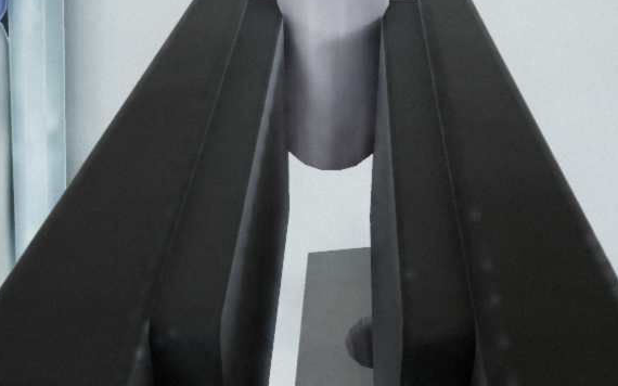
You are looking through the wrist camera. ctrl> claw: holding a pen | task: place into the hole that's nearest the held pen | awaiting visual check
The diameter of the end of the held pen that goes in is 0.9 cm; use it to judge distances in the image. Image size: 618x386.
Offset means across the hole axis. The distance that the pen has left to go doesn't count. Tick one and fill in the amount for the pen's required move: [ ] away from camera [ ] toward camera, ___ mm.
Away from camera, 6.4 mm
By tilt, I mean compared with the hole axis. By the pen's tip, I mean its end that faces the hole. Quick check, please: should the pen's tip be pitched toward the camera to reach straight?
Yes
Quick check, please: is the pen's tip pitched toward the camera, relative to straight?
No
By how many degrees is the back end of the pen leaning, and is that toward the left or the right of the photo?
8°, toward the right.
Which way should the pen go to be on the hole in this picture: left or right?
right
